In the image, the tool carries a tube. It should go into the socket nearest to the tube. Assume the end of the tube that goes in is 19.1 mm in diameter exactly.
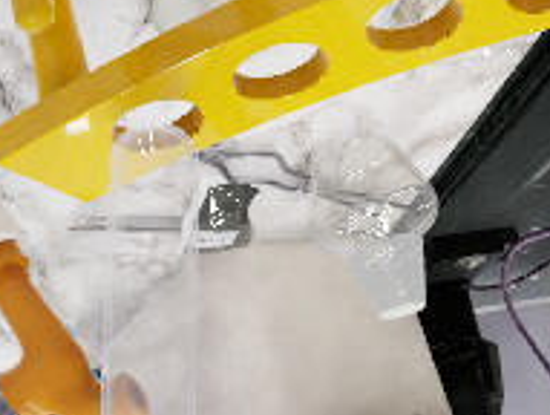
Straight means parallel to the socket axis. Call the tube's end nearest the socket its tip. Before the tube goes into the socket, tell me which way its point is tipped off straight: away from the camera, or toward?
Toward

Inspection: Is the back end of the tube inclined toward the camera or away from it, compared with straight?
The back end is inclined 5° away from the camera.

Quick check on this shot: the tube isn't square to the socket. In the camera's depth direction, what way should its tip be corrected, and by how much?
Away from the camera, 5°

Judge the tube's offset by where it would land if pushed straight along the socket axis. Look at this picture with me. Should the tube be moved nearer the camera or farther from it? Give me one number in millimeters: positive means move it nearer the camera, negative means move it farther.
-9.1 mm

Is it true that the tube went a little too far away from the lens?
No

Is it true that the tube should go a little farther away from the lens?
Yes

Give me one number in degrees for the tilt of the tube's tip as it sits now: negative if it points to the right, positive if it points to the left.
-14°

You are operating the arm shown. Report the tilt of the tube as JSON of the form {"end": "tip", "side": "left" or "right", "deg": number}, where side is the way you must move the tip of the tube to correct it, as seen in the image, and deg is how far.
{"end": "tip", "side": "left", "deg": 14}
